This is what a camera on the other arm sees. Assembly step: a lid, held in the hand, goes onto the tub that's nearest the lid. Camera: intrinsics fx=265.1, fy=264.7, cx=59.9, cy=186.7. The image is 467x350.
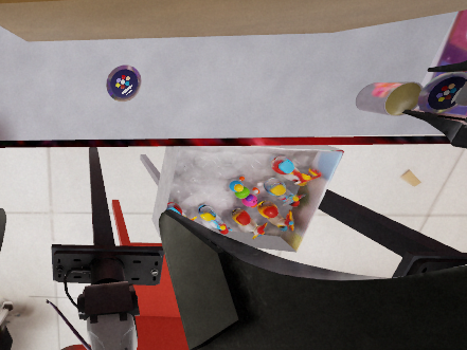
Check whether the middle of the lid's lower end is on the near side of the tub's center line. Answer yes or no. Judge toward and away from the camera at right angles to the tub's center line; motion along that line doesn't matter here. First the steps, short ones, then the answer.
Leading end at (442, 93), tub at (404, 99)
Gap along the axis ≈ 28.1 mm
Pushed straight on, it lands at (415, 91)
Its miss has a component of 7.2 px to the far side
Scale that way ≈ 0.82 px/mm
Offset = 7.2 / 0.82 = 8.8 mm
Answer: no

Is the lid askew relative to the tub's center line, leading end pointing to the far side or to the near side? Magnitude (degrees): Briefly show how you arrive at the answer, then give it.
If it were straight, the lid would be seen about 49° from end-on
It's seen about 47° from end-on
Its tail end leans 49 - 47 = 2° to the near side, so its leading end points to the far side
Answer: 2° to the far side
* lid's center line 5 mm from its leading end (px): (447, 93)
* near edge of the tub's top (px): (392, 98)
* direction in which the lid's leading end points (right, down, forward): [0.12, -0.39, 0.91]
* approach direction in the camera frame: [0.08, -0.39, 0.92]
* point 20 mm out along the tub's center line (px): (421, 100)
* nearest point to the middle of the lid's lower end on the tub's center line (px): (429, 101)
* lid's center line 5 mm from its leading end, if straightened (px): (447, 93)
